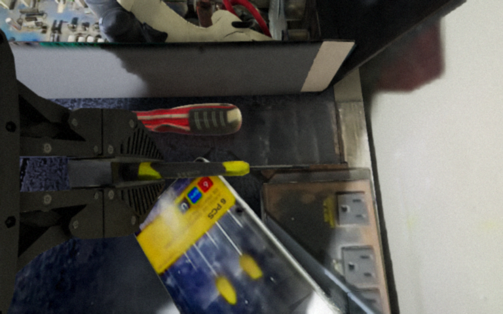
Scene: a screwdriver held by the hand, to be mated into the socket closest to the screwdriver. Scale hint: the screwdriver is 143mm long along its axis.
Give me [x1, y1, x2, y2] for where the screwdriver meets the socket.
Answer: [100, 130, 200, 230]
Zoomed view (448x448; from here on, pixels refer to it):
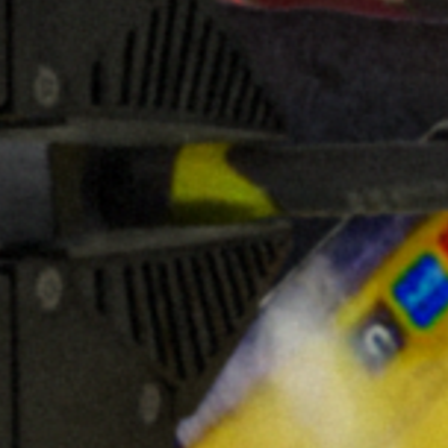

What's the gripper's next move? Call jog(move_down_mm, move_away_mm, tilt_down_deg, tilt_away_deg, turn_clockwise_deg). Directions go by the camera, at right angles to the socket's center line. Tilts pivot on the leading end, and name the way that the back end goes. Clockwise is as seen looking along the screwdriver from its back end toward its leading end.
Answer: jog(-0.2, -2.7, -1, 0, 0)
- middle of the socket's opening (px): x=103, y=186
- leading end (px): x=114, y=187
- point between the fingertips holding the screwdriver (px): x=212, y=184
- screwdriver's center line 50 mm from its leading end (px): x=410, y=179
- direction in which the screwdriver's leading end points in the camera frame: [-1.00, 0.03, -0.05]
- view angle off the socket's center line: 67°
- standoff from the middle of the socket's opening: 0.6 mm
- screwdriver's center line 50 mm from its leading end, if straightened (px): x=410, y=175
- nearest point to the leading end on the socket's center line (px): x=107, y=186
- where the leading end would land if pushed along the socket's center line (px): x=110, y=187
